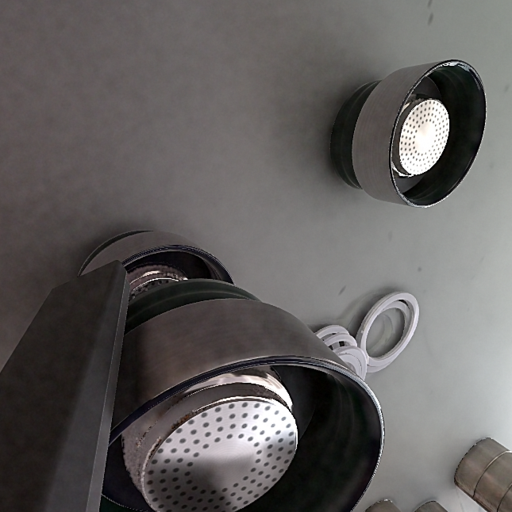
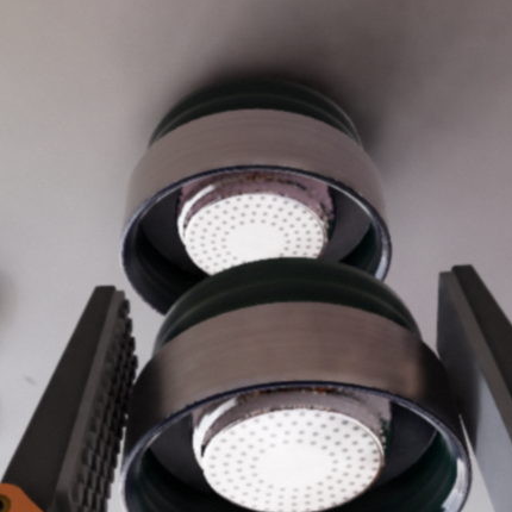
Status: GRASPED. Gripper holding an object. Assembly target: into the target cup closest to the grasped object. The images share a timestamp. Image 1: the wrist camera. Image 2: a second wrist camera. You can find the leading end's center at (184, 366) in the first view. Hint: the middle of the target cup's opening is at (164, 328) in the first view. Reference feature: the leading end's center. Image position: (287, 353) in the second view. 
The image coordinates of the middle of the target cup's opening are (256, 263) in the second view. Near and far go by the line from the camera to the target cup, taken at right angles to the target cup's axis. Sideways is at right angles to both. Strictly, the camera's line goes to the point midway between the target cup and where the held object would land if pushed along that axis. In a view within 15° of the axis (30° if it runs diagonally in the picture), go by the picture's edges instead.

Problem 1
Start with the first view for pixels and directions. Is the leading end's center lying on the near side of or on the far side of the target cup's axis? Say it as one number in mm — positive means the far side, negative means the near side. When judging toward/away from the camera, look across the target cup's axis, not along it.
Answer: -6.8
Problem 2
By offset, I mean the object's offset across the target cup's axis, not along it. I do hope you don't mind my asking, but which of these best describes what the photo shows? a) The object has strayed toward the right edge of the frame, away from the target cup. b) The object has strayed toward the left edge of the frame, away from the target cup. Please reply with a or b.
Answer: b
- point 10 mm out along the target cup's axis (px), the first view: (174, 343)
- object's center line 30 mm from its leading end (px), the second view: (294, 465)
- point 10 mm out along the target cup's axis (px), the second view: (256, 295)
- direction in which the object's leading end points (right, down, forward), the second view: [-0.03, -0.64, 0.77]
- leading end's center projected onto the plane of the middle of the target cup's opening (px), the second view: (283, 258)
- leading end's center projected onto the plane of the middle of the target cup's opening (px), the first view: (153, 318)
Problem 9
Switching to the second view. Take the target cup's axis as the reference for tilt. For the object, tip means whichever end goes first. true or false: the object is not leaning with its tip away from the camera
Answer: false
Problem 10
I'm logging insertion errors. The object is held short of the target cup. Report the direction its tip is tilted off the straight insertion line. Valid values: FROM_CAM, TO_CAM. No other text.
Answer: FROM_CAM
